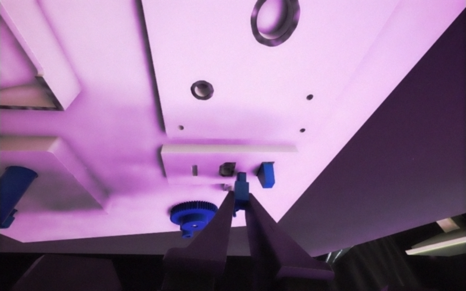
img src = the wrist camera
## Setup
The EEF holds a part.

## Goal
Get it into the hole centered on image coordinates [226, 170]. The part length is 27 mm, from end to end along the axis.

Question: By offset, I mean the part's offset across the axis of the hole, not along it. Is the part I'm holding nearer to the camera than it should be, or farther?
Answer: It's farther than it should be.
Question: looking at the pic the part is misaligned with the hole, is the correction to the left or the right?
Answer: to the left
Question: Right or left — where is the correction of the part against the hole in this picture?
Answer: Left
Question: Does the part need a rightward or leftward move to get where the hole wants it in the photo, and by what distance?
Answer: Leftward, 12 mm
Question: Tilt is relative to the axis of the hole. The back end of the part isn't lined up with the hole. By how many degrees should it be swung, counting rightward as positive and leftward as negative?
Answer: +10°
